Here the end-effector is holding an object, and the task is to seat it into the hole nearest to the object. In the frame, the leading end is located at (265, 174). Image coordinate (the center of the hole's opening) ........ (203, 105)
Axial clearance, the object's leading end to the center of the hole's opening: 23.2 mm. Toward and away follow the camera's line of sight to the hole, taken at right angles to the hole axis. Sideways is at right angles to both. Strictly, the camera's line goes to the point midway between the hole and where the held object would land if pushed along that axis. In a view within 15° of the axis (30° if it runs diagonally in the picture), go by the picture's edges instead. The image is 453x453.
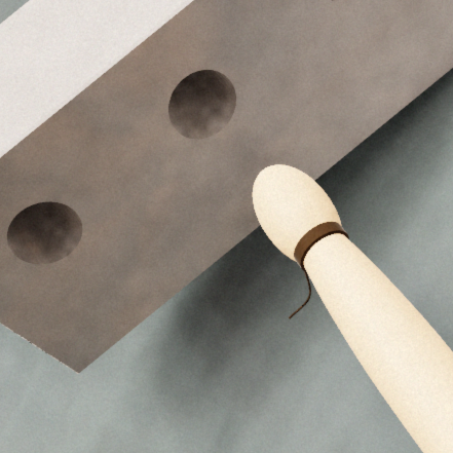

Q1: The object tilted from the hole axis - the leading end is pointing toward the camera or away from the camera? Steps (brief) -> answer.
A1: If it were straight, the object would be seen about 45° from end-on
It's seen about 54° from end-on
Its back end leans 54 - 45 = 9° away from the camera, so its leading end points toward the camera
So: toward

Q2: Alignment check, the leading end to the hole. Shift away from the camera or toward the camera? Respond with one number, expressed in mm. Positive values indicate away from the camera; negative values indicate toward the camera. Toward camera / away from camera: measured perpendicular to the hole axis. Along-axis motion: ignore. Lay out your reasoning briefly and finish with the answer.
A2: Leading end at (265, 174), hole at (203, 105)
Gap along the axis ≈ 23.2 mm
Pushed straight in, it lands at (209, 110)
Its miss has a component of 8.1 px away from the camera
Scale that way ≈ 4.09 px/mm
Offset = 8.1 / 4.09 = 2.0 mm
So: -2.0
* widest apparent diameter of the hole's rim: 74 px
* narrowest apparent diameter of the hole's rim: 63 px
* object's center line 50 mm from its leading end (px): (407, 361)
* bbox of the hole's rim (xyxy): [168, 69, 236, 139]
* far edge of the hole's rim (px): (223, 128)
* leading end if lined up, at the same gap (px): (259, 169)
